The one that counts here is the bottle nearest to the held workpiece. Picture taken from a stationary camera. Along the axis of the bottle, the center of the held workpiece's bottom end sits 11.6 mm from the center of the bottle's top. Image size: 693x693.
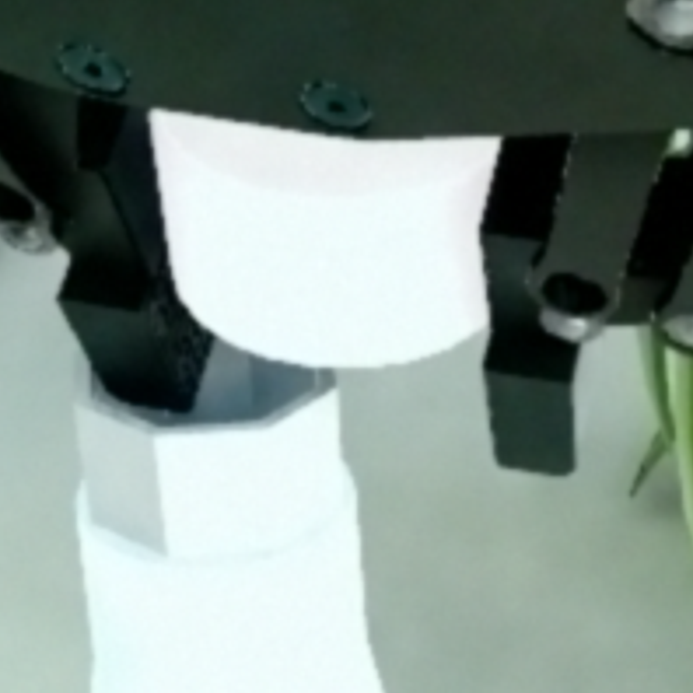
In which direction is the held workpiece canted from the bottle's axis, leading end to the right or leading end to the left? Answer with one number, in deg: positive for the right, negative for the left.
1

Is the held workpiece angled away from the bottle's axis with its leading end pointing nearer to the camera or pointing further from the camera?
further

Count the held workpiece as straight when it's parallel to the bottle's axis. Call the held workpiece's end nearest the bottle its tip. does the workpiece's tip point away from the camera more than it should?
yes

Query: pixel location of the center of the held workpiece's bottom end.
[347, 261]

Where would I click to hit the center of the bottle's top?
[205, 369]

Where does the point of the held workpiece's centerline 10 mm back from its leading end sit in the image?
[341, 163]

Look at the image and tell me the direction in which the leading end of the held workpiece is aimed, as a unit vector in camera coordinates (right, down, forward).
[-0.10, 0.69, 0.72]

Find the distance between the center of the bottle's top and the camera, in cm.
16.8 cm

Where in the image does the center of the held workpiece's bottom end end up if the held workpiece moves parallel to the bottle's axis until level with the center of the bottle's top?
[351, 376]
